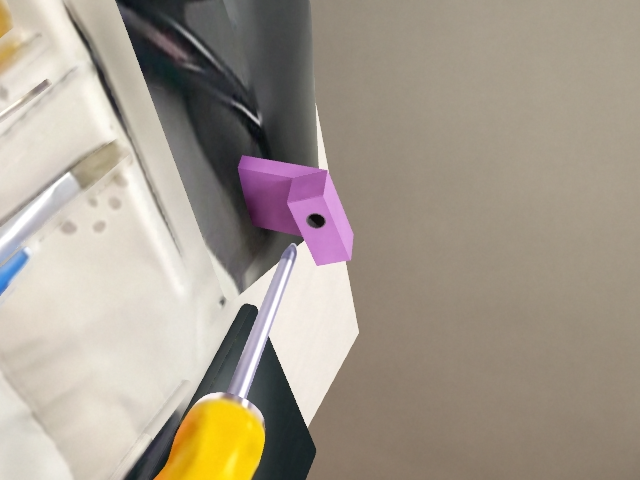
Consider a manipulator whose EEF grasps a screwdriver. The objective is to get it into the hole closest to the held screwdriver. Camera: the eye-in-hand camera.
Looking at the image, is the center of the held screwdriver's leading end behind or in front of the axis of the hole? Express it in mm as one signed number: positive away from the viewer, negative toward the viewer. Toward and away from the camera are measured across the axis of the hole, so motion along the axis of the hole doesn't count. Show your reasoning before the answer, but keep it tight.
Leading end at (293, 245), hole at (315, 220)
Gap along the axis ≈ 12.8 mm
Pushed straight in, it lands at (298, 222)
Its miss has a component of 5.2 px away from the viewer
Scale that way ≈ 2.01 px/mm
Offset = 5.2 / 2.01 = 2.6 mm
=> 2.6
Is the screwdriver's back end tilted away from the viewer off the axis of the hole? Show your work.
Leading end at (293, 245)
50 mm back along its center line: (258, 334)
If it were straight, that would be at (271, 355)
The difference has a component of 15.7 px toward the viewer
At about 2.06 px/mm, that's 15.7 / 2.06 = 7.6 mm
Its back end leans asin(7.6 / 50) = 9° that way, so its leading end points away from the viewer
=> No
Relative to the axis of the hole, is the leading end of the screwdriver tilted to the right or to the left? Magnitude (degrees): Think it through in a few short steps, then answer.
Leading end at (293, 245)
50 mm back along its center line: (258, 334)
If it were straight, that would be at (271, 355)
The difference has a component of 15.4 px to the left
At about 3.33 px/mm, that's 15.4 / 3.33 = 4.6 mm
Its back end leans asin(4.6 / 50) = 5° that way, so its leading end points to the right
=> 5° right
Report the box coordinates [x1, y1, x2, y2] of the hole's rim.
[307, 214, 324, 227]
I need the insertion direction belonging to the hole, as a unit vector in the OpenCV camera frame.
[0.11, -0.66, 0.74]
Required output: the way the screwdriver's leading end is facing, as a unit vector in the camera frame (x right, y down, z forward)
[0.17, -0.52, 0.83]
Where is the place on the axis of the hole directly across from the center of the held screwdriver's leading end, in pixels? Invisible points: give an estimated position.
(312, 243)
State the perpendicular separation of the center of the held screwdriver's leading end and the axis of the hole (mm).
6.9
